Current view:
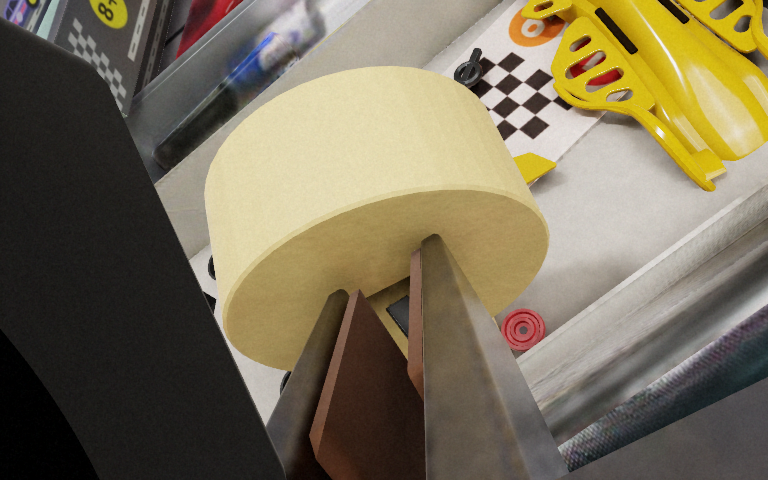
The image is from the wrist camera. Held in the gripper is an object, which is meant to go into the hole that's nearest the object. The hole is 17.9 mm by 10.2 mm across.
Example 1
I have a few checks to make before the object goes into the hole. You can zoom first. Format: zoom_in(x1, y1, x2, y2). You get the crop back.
zoom_in(260, 150, 480, 370)
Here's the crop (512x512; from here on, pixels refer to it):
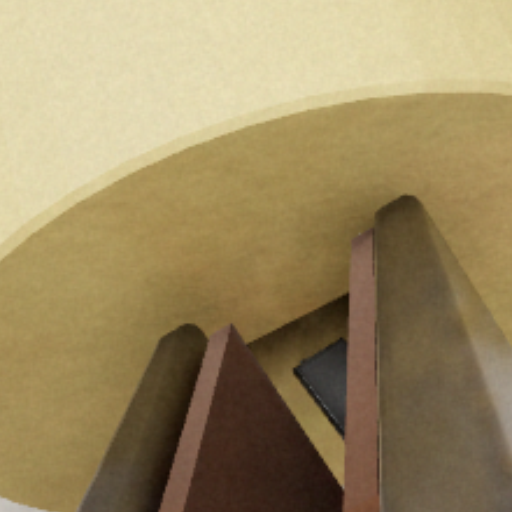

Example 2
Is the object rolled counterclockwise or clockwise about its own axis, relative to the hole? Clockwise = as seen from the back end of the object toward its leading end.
clockwise

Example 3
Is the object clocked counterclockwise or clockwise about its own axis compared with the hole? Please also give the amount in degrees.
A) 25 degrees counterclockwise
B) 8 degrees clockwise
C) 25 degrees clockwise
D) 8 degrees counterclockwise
C

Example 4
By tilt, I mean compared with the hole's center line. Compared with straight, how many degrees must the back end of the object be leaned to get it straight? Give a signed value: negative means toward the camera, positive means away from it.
-9°

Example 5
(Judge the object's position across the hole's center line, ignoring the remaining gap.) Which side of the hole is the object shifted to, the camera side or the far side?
The camera side, 4.2 mm.

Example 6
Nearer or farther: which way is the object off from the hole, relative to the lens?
Nearer

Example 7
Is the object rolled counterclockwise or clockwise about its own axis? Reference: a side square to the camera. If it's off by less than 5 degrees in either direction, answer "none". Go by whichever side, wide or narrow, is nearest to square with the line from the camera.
clockwise
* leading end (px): (351, 339)
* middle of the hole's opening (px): (309, 344)
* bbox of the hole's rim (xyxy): [202, 283, 402, 394]
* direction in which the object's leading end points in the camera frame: [-0.39, -0.82, 0.41]
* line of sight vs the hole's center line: 62 degrees
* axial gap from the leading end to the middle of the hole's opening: 3.1 mm
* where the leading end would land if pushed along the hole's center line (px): (341, 309)
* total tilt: 11 degrees
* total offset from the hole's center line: 5.6 mm
